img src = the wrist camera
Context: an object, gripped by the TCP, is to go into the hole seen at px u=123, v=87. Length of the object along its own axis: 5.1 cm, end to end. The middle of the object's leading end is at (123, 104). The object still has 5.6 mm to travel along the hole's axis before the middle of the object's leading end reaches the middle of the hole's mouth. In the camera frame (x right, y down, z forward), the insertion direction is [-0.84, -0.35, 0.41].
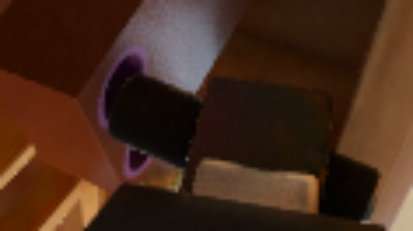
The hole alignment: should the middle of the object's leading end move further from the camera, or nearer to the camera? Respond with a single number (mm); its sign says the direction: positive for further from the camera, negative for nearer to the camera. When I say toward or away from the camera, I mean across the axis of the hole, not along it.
8

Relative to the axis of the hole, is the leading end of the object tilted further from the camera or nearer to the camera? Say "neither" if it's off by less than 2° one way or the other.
Nearer

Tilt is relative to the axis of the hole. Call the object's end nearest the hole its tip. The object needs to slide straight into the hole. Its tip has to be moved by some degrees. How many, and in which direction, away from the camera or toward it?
5 degrees, away from the camera.

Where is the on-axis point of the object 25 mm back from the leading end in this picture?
(239, 150)

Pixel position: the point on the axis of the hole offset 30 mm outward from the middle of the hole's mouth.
(251, 134)

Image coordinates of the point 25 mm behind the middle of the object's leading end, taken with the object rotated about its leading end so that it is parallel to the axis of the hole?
(237, 148)

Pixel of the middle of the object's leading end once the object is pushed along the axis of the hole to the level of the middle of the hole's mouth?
(100, 95)

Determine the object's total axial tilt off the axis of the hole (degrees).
5
